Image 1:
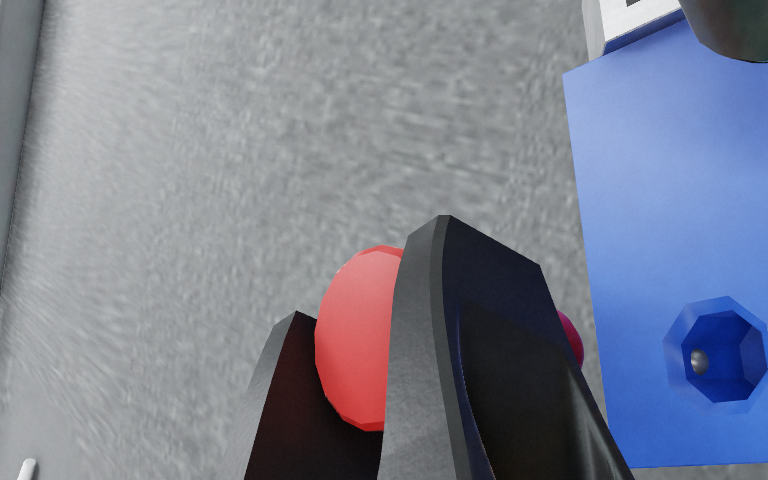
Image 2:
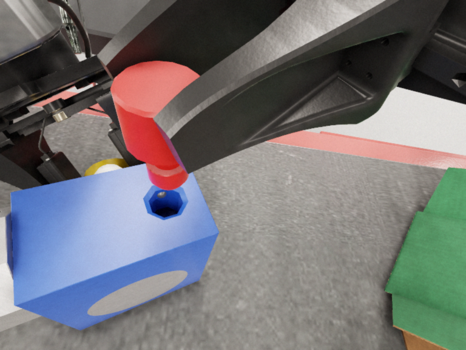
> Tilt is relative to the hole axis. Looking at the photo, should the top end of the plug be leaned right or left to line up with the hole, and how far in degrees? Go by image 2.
Right, 4.0°
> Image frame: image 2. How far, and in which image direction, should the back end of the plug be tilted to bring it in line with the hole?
4.0° to the right
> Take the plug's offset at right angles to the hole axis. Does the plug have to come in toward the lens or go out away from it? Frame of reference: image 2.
out
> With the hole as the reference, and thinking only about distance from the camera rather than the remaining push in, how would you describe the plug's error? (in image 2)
Closer to the camera than the target
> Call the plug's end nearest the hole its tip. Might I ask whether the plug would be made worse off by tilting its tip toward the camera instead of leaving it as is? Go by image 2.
Yes
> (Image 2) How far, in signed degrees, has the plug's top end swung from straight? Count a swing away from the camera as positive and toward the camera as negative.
+3.3°
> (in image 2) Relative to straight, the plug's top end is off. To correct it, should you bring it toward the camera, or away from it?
toward
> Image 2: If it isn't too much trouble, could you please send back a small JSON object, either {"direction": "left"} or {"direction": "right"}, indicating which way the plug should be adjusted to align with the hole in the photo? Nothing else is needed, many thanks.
{"direction": "left"}
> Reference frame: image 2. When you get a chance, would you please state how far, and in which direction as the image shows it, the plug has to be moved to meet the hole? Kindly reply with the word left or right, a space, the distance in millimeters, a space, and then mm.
left 1.4 mm
